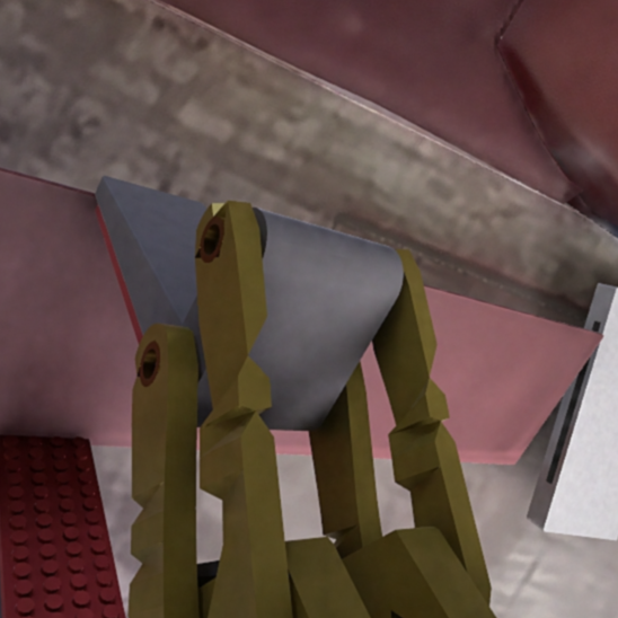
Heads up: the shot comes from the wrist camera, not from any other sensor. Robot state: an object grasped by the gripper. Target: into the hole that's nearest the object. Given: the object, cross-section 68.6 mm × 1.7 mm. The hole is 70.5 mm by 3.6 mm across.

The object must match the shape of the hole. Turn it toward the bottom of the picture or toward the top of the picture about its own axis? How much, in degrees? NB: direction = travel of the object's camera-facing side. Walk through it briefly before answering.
Across its leading end, its midline runs from (514, 463) to (604, 335)
Matched to the hole, that would run from (535, 481) to (579, 322)
So it's rolled about 22° toward the bottom of the picture
Final answer: 22° up

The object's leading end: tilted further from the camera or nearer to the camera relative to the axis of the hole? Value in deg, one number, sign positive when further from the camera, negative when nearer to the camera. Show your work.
Leading end at (557, 401)
50 mm back along its center line: (476, 389)
If it were straight, that would be at (463, 376)
The difference has a component of 14.2 px nearer to the camera
At about 1.68 px/mm, that's 14.2 / 1.68 = 8.5 mm
Its rear end leans asin(8.5 / 50) = 10° that way, so its leading end points further from the camera
Final answer: 10

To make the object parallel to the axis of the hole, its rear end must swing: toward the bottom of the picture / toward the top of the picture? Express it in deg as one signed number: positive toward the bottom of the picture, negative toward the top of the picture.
-3
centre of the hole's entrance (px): (573, 401)
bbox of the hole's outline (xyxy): [545, 319, 601, 484]
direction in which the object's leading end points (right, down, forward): [0.74, 0.25, 0.62]
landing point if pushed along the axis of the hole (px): (573, 405)
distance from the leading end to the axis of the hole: 1.7 mm
